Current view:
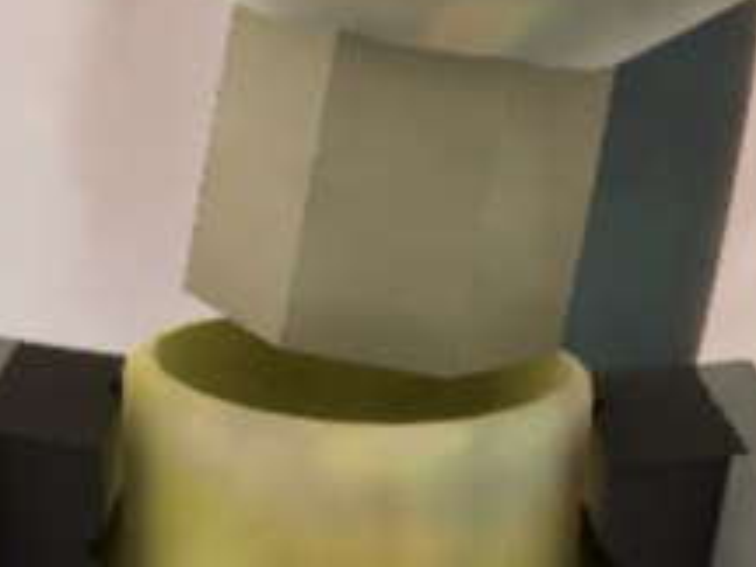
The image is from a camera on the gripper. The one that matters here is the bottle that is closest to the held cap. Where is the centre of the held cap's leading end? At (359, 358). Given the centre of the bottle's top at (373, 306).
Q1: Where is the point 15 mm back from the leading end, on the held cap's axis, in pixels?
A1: (349, 537)
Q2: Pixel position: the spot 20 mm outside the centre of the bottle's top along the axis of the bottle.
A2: (327, 533)
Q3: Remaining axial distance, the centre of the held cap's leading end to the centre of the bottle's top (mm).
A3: 3.8 mm
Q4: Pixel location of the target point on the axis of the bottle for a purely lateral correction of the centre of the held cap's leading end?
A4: (364, 352)
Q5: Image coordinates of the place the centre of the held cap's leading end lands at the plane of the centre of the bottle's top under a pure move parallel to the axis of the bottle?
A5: (368, 312)
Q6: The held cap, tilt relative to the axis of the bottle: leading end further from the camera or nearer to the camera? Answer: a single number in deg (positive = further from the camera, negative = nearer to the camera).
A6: 3
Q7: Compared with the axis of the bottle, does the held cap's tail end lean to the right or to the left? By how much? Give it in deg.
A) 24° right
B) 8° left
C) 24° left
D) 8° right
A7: D
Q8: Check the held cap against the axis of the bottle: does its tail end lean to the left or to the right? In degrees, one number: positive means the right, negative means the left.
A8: 8
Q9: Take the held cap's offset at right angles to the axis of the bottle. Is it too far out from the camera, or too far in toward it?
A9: Too far in toward the camera, 1.6 mm.
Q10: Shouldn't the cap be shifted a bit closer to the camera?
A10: No
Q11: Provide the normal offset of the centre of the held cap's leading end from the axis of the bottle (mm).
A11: 1.7 mm
